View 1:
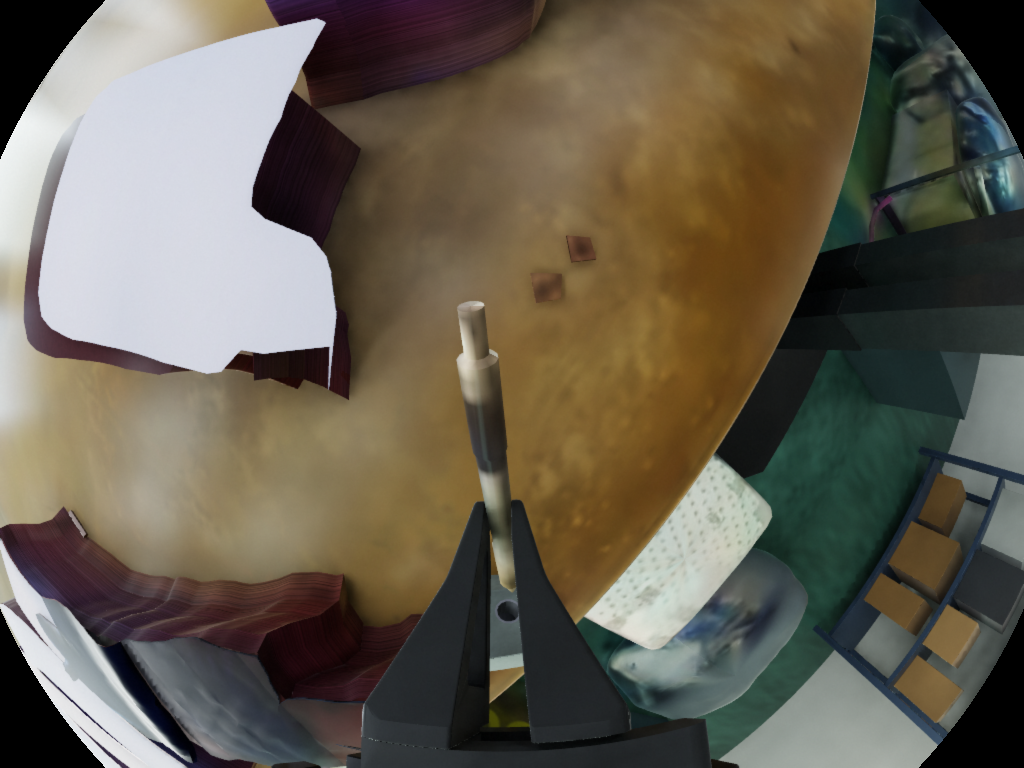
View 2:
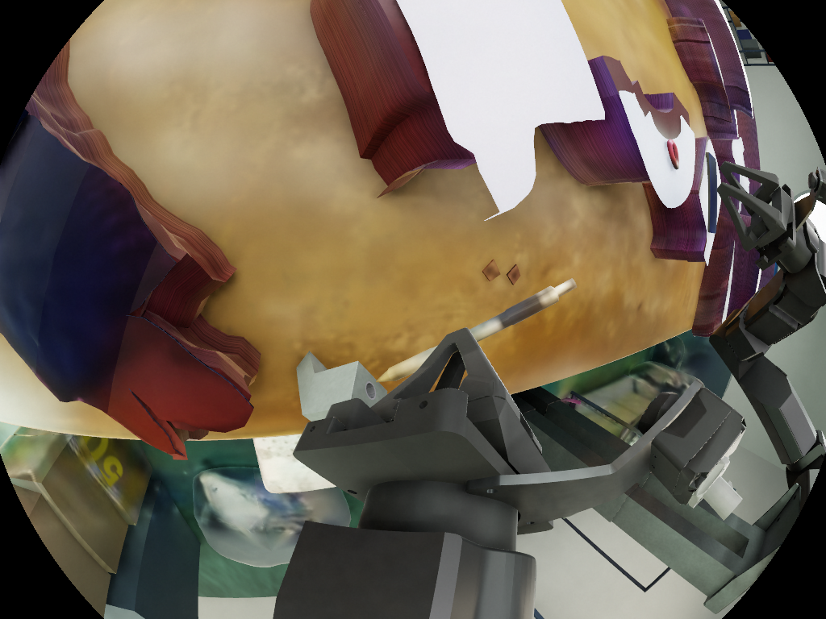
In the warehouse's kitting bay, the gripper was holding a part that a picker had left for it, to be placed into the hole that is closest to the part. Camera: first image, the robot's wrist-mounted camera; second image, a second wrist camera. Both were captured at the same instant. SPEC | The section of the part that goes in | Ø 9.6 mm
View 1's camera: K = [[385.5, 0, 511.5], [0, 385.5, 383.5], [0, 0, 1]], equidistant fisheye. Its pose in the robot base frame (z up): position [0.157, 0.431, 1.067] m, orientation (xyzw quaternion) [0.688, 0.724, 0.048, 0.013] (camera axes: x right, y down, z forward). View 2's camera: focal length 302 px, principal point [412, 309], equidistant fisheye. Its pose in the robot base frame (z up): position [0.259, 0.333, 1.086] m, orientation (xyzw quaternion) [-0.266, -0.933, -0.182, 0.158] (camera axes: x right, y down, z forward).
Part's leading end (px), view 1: [512, 591]
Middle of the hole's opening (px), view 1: [508, 611]
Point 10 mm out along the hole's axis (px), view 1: [509, 604]
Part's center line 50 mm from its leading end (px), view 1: [503, 536]
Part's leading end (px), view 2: [376, 381]
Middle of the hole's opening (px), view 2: [370, 390]
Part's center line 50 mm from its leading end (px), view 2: [441, 351]
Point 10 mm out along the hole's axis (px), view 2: [383, 387]
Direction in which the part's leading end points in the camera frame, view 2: [-0.83, 0.46, 0.32]
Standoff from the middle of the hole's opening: 1 mm
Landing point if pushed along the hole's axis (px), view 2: [375, 381]
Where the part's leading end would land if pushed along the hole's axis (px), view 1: [512, 591]

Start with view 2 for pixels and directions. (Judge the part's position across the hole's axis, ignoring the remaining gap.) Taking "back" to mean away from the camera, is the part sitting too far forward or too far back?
too far back

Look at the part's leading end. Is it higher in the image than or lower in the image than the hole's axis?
Higher

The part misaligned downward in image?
No

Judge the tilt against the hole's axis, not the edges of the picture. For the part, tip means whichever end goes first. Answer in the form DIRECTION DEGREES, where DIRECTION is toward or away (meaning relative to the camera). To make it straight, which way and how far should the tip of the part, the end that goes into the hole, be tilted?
toward 2

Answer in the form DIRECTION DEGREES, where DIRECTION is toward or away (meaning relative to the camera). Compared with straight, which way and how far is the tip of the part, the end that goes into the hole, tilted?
away 2

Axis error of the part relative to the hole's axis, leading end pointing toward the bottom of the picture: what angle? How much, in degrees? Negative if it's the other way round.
8

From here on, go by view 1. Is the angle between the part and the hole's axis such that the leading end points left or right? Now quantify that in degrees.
Right, 8 degrees

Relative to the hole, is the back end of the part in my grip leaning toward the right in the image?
No

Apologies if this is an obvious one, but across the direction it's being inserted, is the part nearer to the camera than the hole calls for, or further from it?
further
